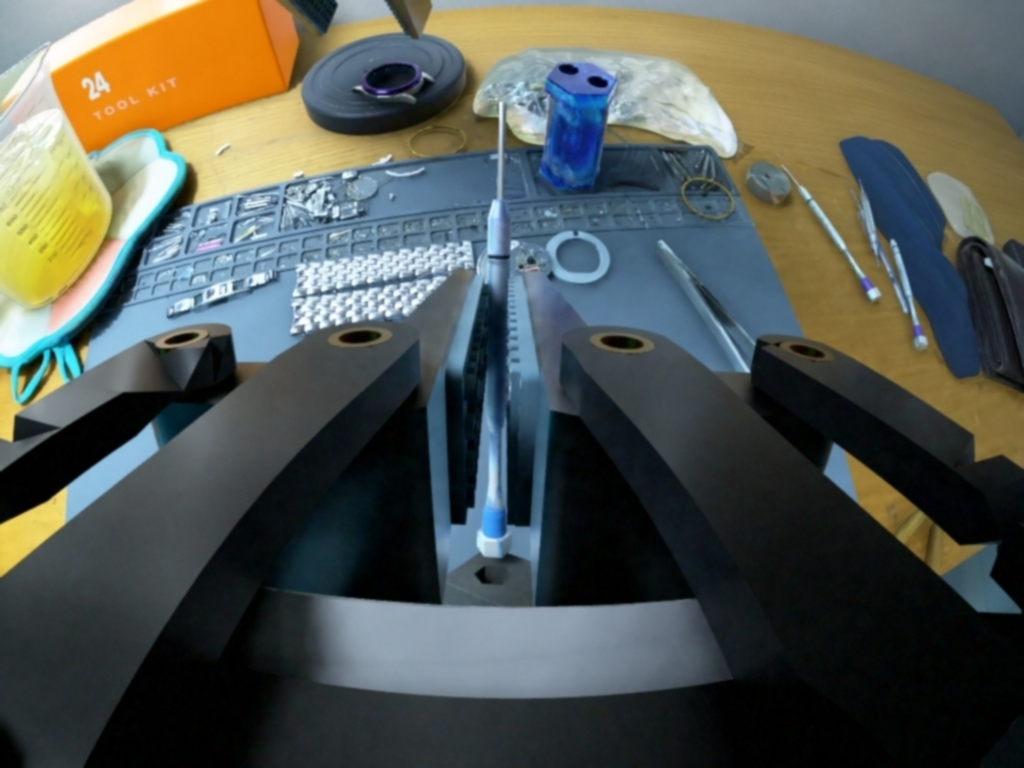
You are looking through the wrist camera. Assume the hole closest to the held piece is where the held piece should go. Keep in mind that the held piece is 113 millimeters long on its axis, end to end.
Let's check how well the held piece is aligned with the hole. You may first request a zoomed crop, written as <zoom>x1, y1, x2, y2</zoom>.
<zoom>390, 430, 600, 640</zoom>
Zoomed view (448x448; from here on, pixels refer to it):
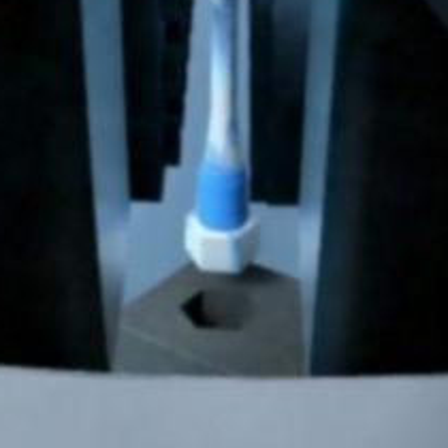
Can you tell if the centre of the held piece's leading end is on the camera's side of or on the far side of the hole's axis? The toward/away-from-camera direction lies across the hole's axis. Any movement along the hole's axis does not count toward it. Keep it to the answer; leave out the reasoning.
far side
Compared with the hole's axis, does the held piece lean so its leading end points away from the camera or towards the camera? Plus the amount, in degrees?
away, 8 degrees
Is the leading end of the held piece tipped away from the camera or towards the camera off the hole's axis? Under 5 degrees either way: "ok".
away
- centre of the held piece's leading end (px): (222, 253)
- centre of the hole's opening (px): (220, 309)
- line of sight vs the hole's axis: 56 degrees
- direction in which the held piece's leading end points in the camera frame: [-0.03, 0.94, 0.33]
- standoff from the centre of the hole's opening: 4.3 mm
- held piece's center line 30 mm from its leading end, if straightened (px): (226, 37)
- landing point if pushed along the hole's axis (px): (222, 280)
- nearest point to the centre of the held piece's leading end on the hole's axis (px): (220, 281)
